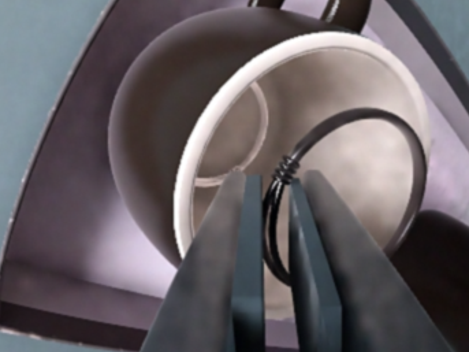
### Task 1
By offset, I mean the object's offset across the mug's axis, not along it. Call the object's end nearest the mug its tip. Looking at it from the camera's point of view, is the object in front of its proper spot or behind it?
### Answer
behind
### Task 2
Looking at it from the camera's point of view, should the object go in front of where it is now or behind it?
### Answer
front
